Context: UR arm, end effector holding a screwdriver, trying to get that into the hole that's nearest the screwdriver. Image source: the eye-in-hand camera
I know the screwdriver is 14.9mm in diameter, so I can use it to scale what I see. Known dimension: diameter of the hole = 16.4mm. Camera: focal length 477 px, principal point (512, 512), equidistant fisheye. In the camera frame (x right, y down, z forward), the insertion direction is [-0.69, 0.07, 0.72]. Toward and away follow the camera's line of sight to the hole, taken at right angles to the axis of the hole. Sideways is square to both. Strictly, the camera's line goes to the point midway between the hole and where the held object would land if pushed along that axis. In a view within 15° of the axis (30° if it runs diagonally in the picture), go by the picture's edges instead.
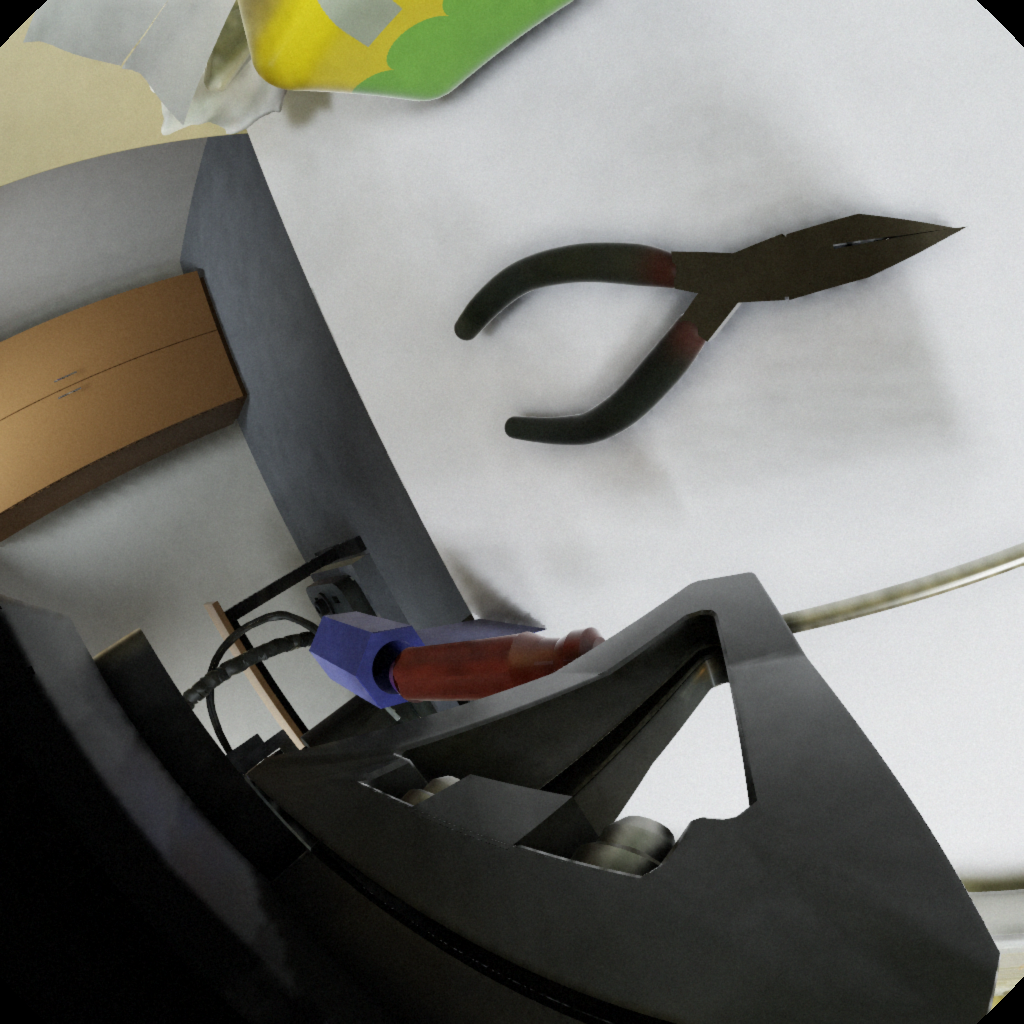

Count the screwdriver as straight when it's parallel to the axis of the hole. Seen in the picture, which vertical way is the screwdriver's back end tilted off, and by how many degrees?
Up, 16°

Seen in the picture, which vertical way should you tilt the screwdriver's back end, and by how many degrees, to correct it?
Down, 16°

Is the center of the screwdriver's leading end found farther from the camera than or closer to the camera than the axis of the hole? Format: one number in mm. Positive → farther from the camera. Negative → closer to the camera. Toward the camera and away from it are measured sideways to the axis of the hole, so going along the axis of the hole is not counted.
-4

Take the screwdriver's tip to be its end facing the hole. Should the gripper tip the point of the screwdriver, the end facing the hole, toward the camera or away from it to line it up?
Away from it

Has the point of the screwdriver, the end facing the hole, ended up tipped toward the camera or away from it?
Toward the camera
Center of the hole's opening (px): (397, 667)
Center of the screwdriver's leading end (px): (401, 675)
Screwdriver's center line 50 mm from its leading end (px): (558, 662)
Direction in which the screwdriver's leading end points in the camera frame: [-0.78, 0.27, 0.56]
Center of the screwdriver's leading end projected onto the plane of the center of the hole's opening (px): (382, 667)
